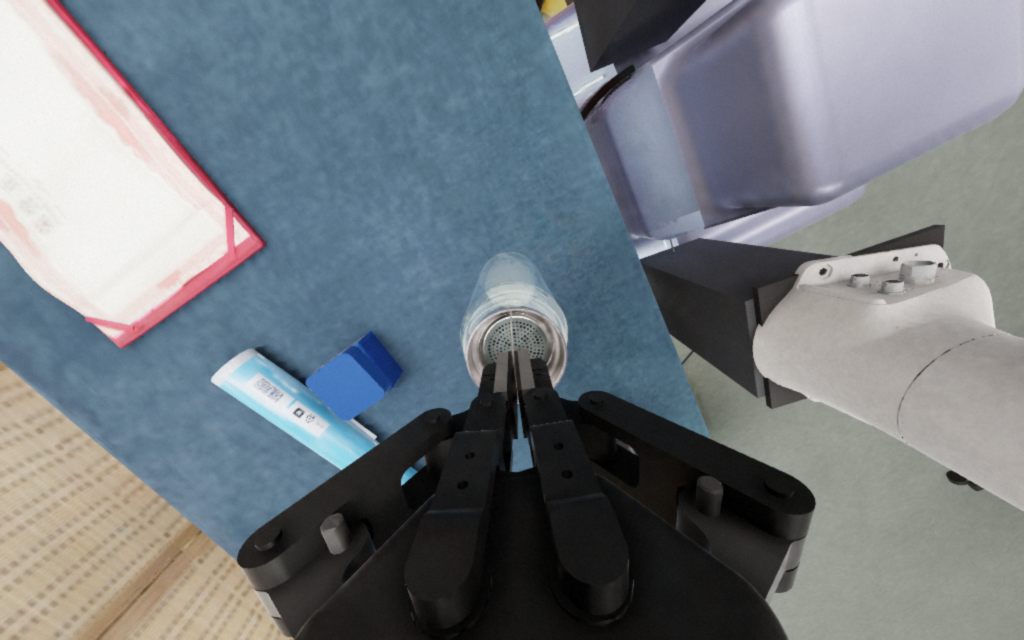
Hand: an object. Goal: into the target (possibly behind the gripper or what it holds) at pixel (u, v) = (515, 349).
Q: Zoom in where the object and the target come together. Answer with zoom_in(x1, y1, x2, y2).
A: zoom_in(410, 250, 560, 400)
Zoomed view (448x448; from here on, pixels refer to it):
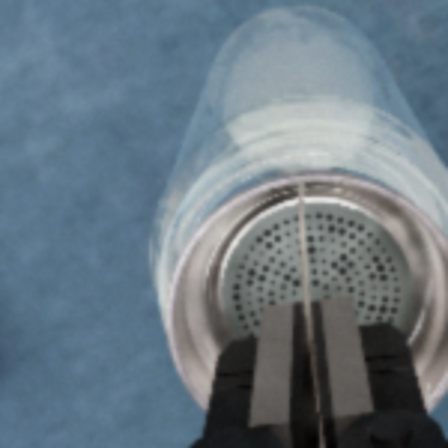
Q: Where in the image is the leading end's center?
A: (316, 293)
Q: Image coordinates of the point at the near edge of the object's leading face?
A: (305, 178)
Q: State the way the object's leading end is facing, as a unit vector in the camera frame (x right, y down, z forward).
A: [0.00, -0.24, 0.97]
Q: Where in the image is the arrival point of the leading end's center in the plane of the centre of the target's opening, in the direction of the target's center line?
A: (315, 284)
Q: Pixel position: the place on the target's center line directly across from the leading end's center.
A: (315, 308)
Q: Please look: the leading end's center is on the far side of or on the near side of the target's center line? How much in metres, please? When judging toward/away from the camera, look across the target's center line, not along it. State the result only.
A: near side, 0.0030 m
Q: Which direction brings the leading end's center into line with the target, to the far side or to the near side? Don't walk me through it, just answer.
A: far side
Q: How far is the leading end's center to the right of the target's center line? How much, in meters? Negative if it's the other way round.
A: 0.0005
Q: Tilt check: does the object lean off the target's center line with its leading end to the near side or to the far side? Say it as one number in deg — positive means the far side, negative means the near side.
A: 4.7
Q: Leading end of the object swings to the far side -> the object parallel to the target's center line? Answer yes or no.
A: no
